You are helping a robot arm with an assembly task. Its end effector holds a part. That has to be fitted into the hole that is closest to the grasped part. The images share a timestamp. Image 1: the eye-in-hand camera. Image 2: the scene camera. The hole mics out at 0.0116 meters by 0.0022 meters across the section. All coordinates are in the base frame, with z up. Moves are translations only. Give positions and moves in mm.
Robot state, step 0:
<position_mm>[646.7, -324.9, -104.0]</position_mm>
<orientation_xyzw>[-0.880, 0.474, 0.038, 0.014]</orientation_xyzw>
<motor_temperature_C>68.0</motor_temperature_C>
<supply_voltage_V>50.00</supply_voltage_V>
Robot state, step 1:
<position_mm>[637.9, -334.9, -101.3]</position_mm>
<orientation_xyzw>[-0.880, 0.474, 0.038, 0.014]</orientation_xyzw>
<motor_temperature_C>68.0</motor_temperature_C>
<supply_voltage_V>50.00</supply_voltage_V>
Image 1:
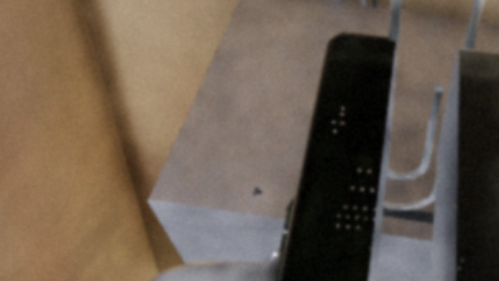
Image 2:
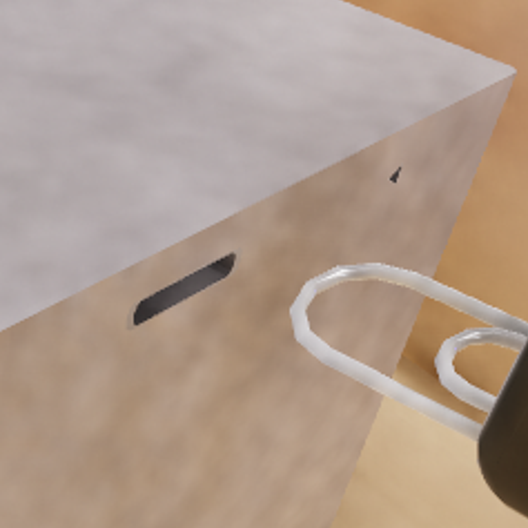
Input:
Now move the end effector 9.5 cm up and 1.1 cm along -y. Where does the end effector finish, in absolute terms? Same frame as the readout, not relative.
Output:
[637.9, -345.9, -6.3]
